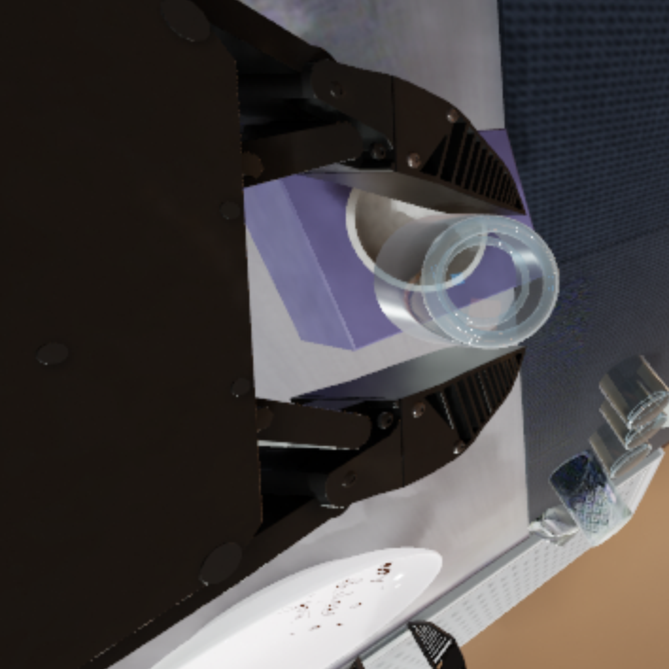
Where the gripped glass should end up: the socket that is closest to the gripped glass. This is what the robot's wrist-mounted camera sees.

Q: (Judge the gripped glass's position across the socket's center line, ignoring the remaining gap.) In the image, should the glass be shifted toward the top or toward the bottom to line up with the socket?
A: Toward the top
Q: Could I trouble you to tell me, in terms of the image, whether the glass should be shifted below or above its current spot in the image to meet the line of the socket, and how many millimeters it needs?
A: Above, 21.9 mm
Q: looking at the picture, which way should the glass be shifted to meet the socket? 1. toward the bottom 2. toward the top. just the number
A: 2
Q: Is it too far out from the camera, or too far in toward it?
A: Too far in toward the camera, 6.8 mm.
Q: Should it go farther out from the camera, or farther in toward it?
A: Farther out from the camera, 6.8 mm.
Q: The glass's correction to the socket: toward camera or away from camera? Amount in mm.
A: Away from camera, 6.8 mm.
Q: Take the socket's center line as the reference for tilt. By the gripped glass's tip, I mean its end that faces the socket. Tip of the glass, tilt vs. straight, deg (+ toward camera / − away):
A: -12°
